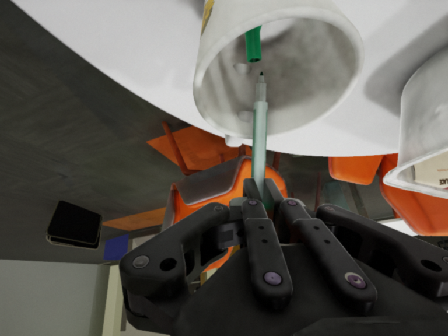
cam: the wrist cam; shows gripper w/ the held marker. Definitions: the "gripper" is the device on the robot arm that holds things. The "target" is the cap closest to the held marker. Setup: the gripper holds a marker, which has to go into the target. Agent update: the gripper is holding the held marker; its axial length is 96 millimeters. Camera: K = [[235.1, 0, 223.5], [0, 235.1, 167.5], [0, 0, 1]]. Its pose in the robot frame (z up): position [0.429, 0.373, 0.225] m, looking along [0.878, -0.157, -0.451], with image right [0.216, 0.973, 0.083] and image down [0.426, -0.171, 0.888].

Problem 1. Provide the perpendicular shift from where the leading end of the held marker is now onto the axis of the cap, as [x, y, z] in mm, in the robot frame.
[-0.3, -4.4, -0.3]
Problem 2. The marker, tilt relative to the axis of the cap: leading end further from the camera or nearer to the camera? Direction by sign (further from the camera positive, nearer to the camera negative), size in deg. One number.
1
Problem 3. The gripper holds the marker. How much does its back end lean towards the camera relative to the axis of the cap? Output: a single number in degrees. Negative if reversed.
1
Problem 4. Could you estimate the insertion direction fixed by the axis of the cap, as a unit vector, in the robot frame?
[-0.53, 0.10, -0.84]
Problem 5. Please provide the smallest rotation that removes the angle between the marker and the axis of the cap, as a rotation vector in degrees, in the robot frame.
[-5, 1, 3]
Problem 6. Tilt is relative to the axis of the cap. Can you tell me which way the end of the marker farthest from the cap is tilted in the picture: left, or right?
Left
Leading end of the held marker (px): (261, 71)
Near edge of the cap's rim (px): (254, 58)
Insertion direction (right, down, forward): [-0.09, -0.99, -0.10]
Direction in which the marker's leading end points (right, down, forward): [0.02, -1.00, -0.09]
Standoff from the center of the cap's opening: 8.2 mm
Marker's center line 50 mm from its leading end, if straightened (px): (266, 143)
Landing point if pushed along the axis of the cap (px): (260, 59)
